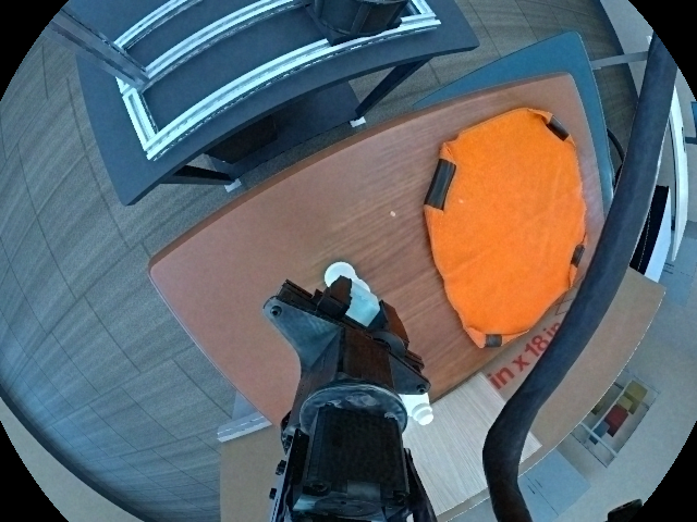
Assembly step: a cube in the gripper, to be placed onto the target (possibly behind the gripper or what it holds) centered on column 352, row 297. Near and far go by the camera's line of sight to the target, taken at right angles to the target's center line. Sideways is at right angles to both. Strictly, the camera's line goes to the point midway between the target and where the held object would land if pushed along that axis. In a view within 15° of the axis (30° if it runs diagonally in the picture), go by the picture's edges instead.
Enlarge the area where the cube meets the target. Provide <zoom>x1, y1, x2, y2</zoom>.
<zoom>290, 230, 400, 340</zoom>
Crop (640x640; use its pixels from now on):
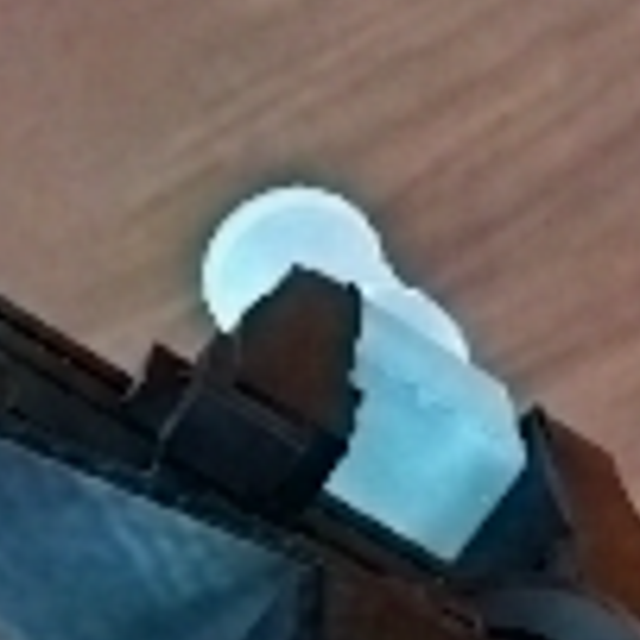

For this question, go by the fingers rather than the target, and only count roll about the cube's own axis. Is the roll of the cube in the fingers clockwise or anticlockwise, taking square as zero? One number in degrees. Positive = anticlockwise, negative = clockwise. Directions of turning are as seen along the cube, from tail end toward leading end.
-1

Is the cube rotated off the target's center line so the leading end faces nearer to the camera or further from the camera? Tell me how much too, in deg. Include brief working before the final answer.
Leading end at (374, 411)
20 mm back along its center line: (379, 474)
If it were straight, that would be at (415, 481)
The difference has a component of 21.5 px nearer to the camera
At about 7.42 px/mm, that's 21.5 / 7.42 = 2.9 mm
Its tail end leans asin(2.9 / 20) = 8° that way, so its leading end points further from the camera
=> 8° further
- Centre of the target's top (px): (363, 390)
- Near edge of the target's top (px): (310, 301)
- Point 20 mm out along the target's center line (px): (402, 455)
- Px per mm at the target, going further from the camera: 6.8
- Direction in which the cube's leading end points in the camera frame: [-0.01, -0.22, 0.98]
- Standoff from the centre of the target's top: 6.4 mm
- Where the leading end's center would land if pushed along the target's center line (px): (363, 392)
